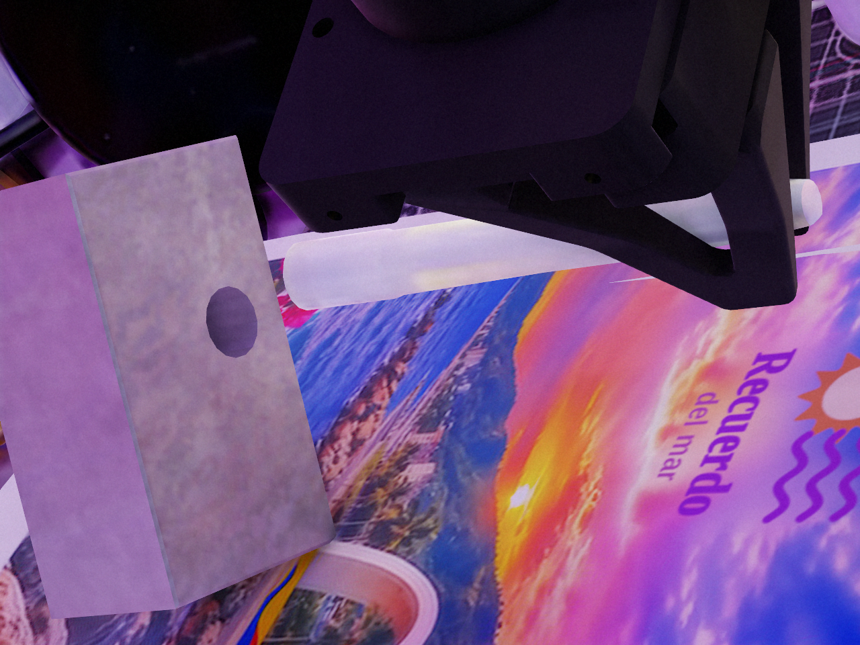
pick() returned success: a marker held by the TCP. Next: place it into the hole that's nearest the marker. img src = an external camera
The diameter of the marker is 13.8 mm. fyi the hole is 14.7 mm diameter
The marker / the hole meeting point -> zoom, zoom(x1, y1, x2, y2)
zoom(30, 40, 470, 480)
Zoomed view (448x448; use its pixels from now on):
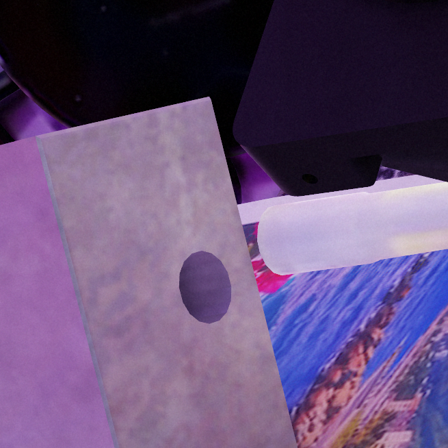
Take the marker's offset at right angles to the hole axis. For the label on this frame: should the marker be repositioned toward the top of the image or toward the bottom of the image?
Bottom
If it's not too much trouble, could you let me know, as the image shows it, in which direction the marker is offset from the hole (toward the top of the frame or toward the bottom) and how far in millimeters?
Toward the top of the frame, 6.4 mm
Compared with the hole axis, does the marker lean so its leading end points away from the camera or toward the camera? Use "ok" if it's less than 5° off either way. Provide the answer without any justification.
toward
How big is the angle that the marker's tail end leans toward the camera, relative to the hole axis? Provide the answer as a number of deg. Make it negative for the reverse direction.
-7
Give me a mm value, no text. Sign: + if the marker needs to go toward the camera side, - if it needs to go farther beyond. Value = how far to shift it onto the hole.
-1.3
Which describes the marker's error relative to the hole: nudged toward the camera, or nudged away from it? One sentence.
It's nudged toward the camera.
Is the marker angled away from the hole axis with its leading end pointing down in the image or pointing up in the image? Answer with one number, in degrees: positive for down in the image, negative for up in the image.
-2
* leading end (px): (273, 241)
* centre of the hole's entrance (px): (205, 287)
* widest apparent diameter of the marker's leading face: 69 px
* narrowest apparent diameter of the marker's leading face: 41 px
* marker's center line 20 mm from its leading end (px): (356, 228)
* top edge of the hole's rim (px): (198, 250)
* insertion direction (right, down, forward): [-0.75, 0.13, 0.65]
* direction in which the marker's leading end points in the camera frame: [-0.83, 0.11, 0.55]
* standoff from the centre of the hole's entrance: 22.4 mm
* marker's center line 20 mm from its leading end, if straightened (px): (348, 226)
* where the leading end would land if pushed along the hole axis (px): (194, 256)
